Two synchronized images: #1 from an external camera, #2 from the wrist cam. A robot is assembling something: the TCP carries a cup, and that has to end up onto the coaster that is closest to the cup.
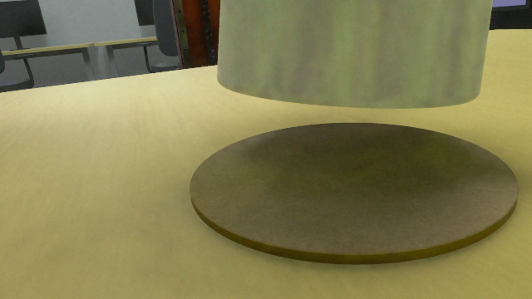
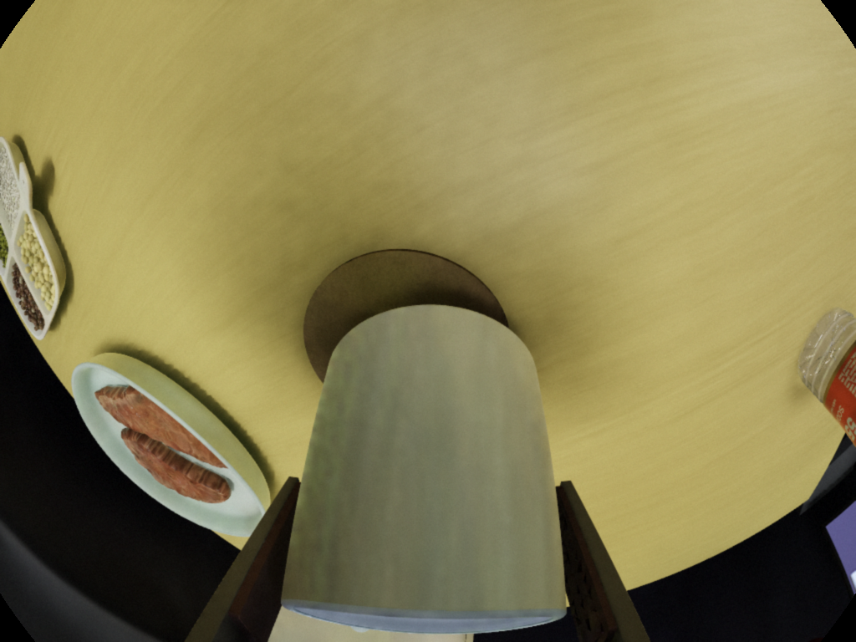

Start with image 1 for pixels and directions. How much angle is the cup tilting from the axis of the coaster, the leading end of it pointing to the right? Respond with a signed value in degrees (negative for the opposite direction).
-6.2
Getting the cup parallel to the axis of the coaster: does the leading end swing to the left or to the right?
right
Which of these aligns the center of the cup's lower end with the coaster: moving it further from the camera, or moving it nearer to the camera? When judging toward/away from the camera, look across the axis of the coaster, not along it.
nearer
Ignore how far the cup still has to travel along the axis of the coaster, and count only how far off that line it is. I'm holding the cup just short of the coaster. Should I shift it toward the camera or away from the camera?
I should shift it toward the camera.
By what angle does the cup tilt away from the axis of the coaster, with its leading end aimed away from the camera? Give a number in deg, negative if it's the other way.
-3.2
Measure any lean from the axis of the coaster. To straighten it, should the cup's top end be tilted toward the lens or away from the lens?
Toward the lens, 3.2 degrees.
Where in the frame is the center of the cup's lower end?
(339, 86)
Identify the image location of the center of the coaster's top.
(339, 163)
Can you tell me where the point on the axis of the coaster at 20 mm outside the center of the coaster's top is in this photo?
(338, 105)
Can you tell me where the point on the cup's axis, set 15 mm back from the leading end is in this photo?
(343, 41)
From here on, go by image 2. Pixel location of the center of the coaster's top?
(403, 353)
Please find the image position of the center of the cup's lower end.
(431, 389)
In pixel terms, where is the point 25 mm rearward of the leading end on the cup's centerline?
(430, 439)
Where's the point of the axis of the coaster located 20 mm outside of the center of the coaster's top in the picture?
(396, 381)
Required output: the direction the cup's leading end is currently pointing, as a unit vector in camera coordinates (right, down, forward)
[0.03, -0.59, 0.81]
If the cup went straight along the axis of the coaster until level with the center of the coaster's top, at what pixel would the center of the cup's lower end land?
(435, 357)
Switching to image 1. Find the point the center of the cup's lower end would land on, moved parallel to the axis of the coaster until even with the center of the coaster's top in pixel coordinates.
(341, 148)
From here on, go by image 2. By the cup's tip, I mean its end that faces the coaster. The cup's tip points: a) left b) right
a
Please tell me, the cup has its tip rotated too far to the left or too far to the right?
Too far to the left.
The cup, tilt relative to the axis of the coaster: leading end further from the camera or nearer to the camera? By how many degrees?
nearer, 5.7 degrees
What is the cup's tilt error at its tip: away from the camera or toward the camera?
The tip is off by 5.7° toward the camera.
